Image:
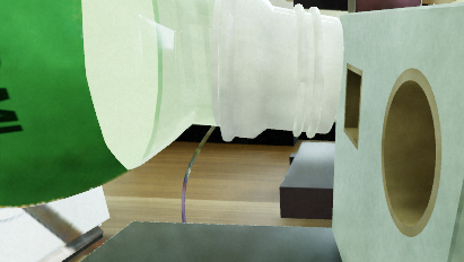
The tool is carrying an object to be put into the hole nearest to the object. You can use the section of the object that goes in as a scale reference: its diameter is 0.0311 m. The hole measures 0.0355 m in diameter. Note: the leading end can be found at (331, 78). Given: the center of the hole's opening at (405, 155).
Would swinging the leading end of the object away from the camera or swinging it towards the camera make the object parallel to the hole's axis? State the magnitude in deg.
towards, 1.0°
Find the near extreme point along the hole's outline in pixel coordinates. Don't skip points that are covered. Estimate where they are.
(435, 163)
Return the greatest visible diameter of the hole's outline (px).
145 px
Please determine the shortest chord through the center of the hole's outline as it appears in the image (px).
52 px
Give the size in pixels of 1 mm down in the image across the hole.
4.0
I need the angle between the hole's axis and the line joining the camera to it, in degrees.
69.5°
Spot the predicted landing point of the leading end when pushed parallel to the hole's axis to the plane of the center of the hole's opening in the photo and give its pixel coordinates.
(406, 81)
